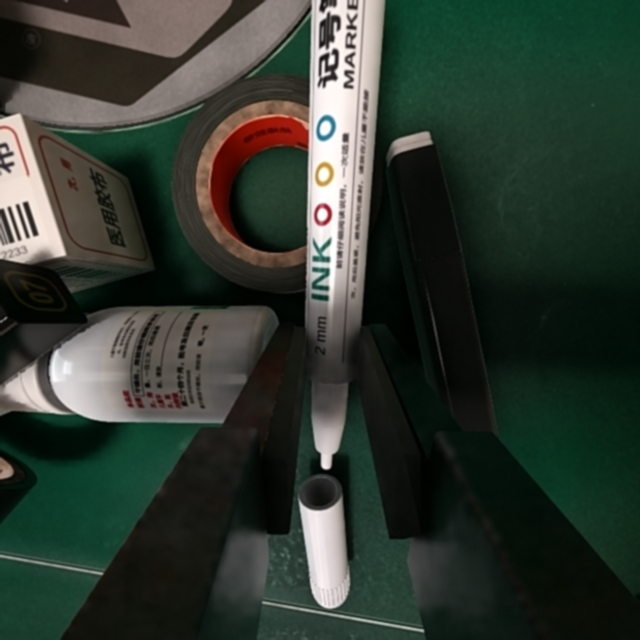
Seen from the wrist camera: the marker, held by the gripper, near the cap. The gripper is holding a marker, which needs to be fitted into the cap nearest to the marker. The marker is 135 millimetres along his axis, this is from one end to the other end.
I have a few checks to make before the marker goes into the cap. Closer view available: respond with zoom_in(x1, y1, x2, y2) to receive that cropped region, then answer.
zoom_in(190, 370, 420, 600)
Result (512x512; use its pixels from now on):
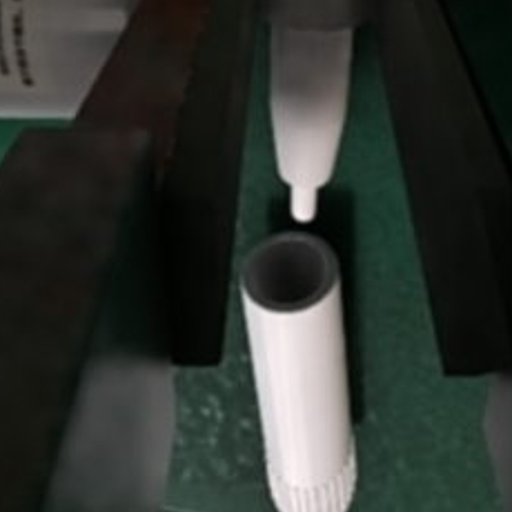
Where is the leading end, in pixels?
(303, 218)
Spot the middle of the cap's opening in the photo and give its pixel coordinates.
(289, 268)
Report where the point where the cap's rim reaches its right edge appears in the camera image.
(326, 263)
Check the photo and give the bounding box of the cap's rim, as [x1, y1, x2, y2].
[252, 239, 326, 302]
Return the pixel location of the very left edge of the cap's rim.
(251, 274)
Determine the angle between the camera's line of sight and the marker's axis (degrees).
47
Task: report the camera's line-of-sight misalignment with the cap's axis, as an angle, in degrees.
45
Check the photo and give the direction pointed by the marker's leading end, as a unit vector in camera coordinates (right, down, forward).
[-0.03, 0.97, 0.25]
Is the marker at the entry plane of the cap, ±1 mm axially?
No
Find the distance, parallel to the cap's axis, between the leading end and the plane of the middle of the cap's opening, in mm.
12 mm
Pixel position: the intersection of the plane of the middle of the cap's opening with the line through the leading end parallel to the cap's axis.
(310, 289)
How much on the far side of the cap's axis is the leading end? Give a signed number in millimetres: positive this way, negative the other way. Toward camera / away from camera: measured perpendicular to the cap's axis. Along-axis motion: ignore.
-4
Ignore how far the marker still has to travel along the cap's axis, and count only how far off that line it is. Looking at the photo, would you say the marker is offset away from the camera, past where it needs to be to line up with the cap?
No
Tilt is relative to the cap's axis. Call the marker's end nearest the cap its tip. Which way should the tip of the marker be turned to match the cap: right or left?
Right
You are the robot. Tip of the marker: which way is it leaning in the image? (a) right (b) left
b
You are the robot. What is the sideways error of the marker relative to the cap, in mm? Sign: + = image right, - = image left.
+3 mm
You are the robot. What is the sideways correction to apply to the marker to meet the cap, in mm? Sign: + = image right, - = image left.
-3 mm
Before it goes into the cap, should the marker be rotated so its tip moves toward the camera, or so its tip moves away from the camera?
It should be rotated so its tip moves toward the camera.
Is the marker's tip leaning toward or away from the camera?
It's leaning away from the camera.
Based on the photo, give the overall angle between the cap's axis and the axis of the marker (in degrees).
7
